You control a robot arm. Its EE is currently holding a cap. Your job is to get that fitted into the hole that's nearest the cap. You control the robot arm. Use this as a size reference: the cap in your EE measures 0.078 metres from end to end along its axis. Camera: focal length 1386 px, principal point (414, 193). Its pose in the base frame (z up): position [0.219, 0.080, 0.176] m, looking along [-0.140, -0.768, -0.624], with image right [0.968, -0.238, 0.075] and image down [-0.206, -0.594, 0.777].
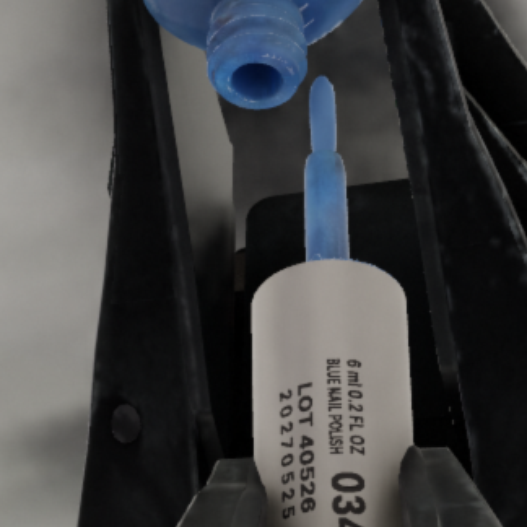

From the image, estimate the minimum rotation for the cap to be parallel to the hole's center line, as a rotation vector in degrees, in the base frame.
[1, 0, 0]
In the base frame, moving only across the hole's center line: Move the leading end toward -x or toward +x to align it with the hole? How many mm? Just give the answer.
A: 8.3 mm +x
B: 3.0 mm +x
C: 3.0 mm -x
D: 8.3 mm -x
D
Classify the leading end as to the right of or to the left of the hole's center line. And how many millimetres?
Right, 8.1 mm
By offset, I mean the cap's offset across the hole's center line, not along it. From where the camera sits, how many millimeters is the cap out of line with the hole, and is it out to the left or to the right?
8.1 mm, to the right
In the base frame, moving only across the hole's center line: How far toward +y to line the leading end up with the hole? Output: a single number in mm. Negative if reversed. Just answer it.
0.5
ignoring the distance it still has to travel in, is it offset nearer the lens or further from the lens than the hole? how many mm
nearer the lens, 1.9 mm
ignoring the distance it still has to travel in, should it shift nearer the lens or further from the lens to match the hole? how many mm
further from the lens, 1.9 mm
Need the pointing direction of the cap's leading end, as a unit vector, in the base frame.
[0.00, -0.02, -1.00]
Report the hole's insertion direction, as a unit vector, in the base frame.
[0.00, 0.00, -1.00]
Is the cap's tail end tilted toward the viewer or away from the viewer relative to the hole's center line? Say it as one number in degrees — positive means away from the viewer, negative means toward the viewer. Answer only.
-1
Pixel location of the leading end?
(321, 79)
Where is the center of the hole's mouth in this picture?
(256, 81)
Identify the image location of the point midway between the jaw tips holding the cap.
(333, 446)
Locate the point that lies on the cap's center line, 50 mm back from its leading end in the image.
(333, 432)
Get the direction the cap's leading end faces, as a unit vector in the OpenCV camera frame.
[-0.07, -0.76, 0.64]
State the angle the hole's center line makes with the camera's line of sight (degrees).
46°
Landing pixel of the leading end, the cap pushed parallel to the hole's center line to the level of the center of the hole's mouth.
(321, 69)
